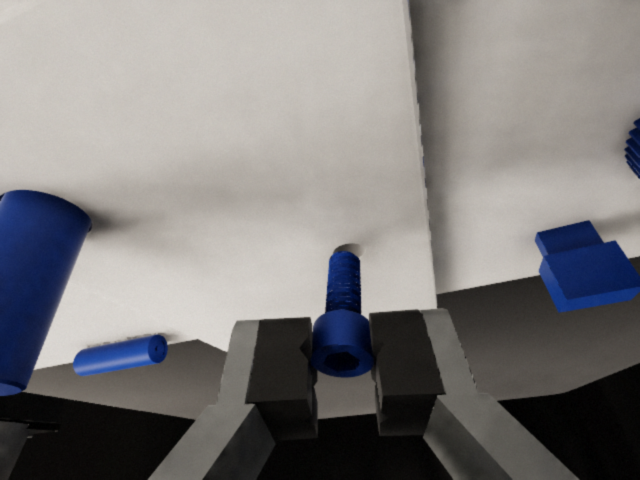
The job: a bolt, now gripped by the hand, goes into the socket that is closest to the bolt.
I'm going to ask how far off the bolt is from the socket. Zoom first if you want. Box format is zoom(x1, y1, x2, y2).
zoom(240, 130, 490, 380)
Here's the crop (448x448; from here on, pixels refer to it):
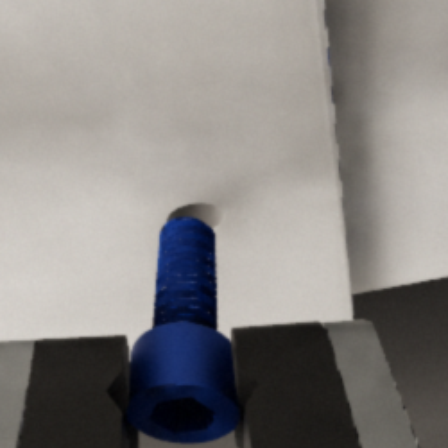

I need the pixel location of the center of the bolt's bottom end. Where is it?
[187, 235]

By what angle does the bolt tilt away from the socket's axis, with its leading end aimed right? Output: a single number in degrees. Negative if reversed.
6

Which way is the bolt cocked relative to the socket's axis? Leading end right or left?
Right

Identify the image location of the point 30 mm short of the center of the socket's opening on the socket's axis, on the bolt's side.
[221, 411]

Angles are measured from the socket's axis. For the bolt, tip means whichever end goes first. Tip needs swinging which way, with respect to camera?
Toward the camera.

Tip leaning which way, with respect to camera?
Away from the camera.

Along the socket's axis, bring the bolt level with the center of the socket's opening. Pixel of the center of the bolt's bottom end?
[182, 196]

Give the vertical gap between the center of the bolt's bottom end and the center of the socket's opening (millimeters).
6.8 mm

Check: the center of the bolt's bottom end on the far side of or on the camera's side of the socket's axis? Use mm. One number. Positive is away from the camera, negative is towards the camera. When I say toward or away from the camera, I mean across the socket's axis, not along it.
-7.0

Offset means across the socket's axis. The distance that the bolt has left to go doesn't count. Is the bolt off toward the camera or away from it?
toward

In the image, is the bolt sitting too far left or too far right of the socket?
Left

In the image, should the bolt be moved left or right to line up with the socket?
Right

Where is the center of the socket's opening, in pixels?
[195, 219]

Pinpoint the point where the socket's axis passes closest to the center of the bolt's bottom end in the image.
[200, 256]
